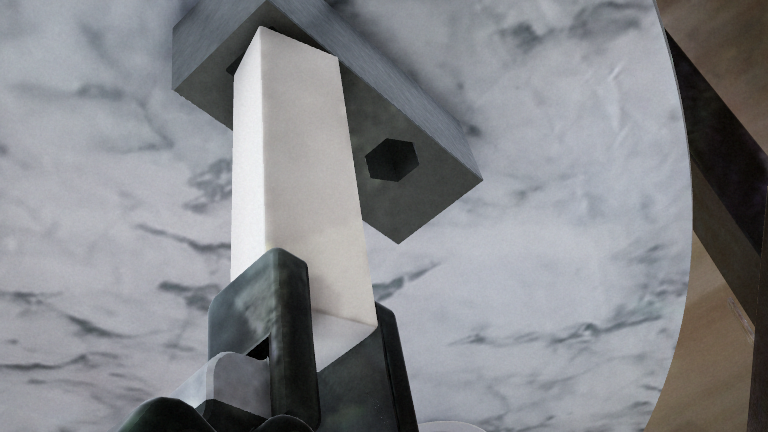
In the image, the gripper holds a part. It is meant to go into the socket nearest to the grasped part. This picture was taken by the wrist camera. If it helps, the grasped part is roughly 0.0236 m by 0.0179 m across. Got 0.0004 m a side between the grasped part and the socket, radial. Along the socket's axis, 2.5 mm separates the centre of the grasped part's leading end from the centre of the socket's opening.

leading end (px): [285, 66]
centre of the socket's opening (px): [280, 73]
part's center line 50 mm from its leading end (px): [294, 186]
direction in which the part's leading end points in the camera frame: [-0.12, -0.68, 0.72]
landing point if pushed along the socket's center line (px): [285, 61]
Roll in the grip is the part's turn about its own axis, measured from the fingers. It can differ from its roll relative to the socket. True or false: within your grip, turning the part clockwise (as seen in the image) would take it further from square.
False
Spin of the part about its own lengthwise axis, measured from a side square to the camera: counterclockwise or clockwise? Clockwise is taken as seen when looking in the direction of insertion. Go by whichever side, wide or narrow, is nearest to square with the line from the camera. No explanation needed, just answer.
clockwise
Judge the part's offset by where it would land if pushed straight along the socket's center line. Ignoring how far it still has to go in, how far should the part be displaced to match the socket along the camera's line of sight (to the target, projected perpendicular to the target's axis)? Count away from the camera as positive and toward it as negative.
+4 mm
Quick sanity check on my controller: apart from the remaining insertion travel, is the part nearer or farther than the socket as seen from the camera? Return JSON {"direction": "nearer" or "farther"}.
{"direction": "nearer"}
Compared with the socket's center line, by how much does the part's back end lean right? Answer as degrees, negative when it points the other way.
-3
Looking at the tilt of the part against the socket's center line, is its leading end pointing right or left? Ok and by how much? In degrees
right, 3°
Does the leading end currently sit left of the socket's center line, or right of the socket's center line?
right
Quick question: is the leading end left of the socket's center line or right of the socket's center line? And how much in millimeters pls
right, 2 mm
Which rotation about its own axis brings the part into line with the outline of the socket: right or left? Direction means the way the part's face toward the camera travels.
right
